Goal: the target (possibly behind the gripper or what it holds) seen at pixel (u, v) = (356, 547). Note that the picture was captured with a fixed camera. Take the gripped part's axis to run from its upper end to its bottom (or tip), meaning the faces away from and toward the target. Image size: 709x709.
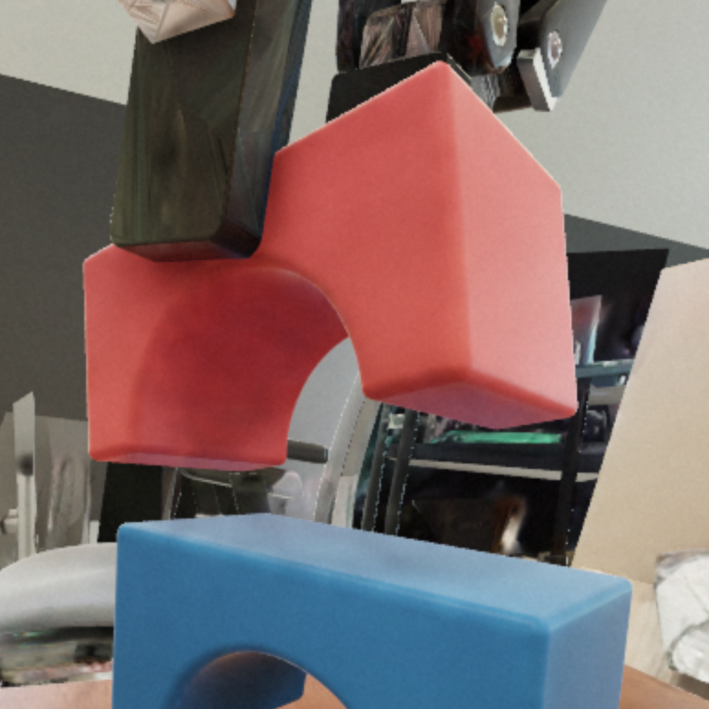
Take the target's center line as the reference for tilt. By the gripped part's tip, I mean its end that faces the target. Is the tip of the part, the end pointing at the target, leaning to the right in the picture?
Yes

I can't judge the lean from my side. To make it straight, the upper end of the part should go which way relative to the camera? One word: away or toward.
toward

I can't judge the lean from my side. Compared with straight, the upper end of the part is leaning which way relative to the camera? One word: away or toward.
away

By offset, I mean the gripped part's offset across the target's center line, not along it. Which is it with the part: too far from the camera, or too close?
Too far from the camera, 6 mm.

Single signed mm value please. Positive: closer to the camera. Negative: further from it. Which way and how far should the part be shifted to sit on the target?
6

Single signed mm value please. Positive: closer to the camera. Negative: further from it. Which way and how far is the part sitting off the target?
-6

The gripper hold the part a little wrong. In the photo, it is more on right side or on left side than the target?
Left side

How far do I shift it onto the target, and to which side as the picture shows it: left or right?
6 mm to the right

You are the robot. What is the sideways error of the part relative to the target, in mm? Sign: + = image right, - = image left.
-6 mm
